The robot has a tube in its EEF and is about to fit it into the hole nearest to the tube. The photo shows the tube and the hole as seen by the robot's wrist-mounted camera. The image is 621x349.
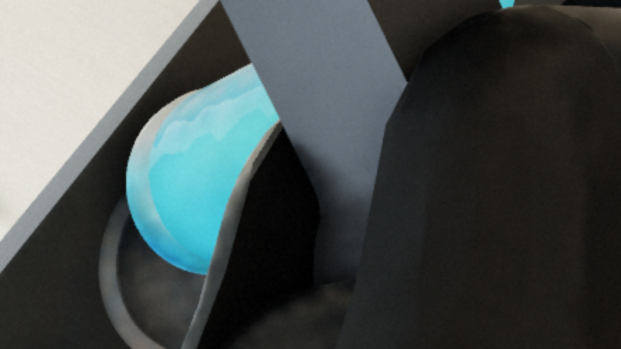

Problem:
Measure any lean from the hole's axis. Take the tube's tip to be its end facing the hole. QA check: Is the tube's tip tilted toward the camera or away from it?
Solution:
The tip is tilted 7° toward the camera.
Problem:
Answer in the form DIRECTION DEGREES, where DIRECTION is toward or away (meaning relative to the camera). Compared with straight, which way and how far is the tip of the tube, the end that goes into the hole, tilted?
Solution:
toward 7
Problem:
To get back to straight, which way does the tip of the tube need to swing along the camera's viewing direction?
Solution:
Away from the camera
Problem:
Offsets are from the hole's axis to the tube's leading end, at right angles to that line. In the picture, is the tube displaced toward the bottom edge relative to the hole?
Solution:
No
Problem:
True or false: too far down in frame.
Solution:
False
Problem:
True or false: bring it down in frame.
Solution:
True
